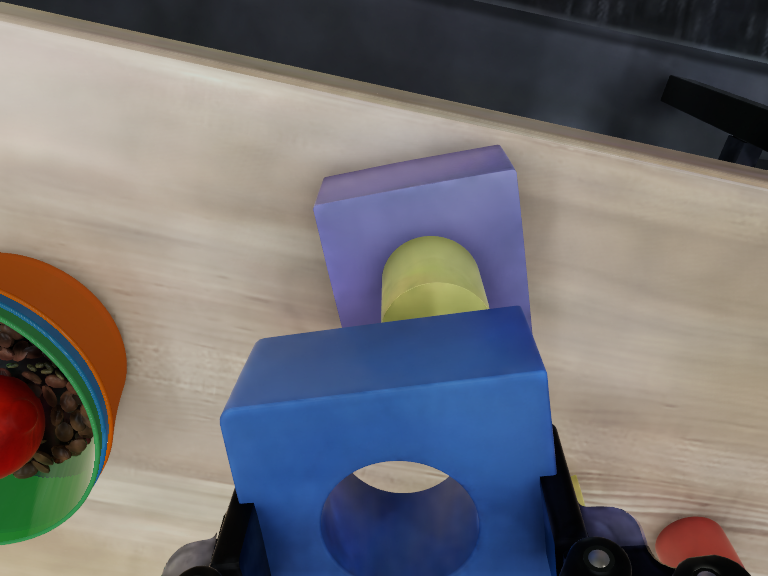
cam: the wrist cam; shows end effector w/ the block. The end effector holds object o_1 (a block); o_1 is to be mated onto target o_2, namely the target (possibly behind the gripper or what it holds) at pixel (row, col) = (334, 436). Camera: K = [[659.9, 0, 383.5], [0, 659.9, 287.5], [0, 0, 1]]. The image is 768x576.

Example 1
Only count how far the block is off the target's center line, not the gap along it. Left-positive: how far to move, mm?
-13 mm
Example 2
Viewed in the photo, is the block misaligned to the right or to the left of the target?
Left
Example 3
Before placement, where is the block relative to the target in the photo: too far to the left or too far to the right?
It's too far to the left.
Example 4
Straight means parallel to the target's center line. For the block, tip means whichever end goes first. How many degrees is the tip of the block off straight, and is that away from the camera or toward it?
5°, away from the camera
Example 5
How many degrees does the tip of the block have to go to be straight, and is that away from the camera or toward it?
5°, toward the camera
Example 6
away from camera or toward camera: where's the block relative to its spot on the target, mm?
away from camera, 13 mm
